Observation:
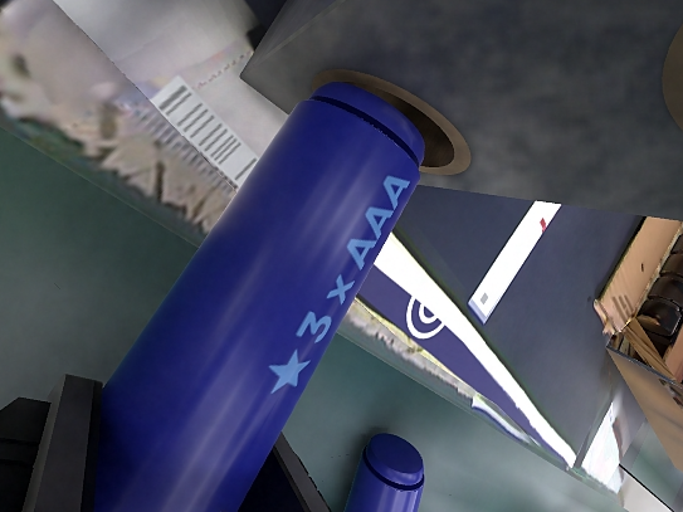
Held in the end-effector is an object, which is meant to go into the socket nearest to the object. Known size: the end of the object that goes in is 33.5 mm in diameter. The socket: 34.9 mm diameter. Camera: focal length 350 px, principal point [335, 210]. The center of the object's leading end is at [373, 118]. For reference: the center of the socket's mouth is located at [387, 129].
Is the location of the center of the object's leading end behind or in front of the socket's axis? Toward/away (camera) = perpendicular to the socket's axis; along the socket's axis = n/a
in front
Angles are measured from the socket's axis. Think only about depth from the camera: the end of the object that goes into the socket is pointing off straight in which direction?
Toward the camera
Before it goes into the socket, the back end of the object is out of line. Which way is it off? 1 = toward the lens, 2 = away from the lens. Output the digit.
2
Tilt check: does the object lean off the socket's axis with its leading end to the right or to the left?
right
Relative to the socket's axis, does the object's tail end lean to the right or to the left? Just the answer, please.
left
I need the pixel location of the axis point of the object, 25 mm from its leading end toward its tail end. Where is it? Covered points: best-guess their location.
[316, 210]
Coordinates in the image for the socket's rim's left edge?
[325, 94]
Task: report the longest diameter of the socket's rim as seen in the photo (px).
144
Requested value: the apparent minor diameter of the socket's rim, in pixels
56
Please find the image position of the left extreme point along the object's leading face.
[322, 87]
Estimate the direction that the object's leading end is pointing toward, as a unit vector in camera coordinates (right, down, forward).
[0.52, -0.85, 0.08]
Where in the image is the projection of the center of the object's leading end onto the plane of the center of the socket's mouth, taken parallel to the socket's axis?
[376, 113]
